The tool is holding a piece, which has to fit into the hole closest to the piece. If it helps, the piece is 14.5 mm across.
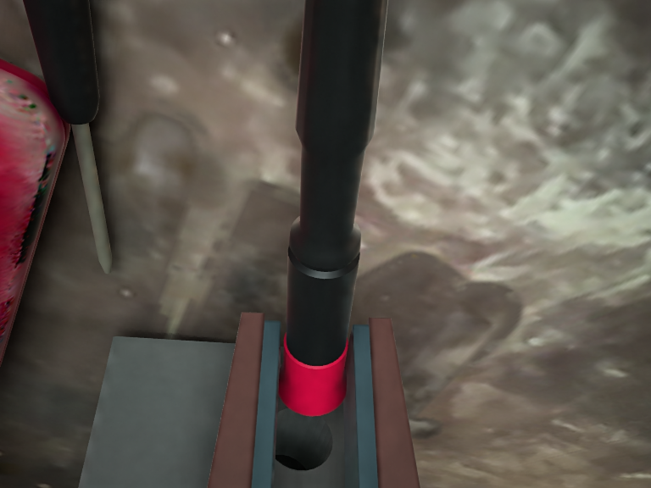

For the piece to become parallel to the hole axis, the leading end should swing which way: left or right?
Left
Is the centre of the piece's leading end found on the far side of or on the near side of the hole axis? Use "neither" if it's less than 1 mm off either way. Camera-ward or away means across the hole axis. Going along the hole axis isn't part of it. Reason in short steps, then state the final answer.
Leading end at [312, 385], hole at [299, 437]
Gap along the axis ≈ 19.5 mm
Pushed straight in, it lands at [292, 436]
Its miss has a component of 2.1 px to the near side
Scale that way ≈ 3.95 px/mm
Offset = 2.1 / 3.95 = 0.5 mm
=> neither
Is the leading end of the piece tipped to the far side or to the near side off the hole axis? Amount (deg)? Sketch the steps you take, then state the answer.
Leading end at [312, 385]
50 mm back along its center line: [329, 195]
If it were straight, that would be at [389, 183]
The difference has a component of 26.4 px to the near side
At about 3.66 px/mm, that's 26.4 / 3.66 = 7.2 mm
Its tail end leans asin(7.2 / 50) = 8° that way, so its leading end points to the far side
=> 8° to the far side
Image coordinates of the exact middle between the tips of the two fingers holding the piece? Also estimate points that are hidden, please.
[314, 354]
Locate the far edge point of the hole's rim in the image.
[310, 410]
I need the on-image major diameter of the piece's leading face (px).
72
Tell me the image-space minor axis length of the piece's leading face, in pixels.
63
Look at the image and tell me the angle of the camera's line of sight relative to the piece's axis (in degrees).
31
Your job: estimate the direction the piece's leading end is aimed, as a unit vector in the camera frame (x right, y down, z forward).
[-0.06, 0.71, 0.70]
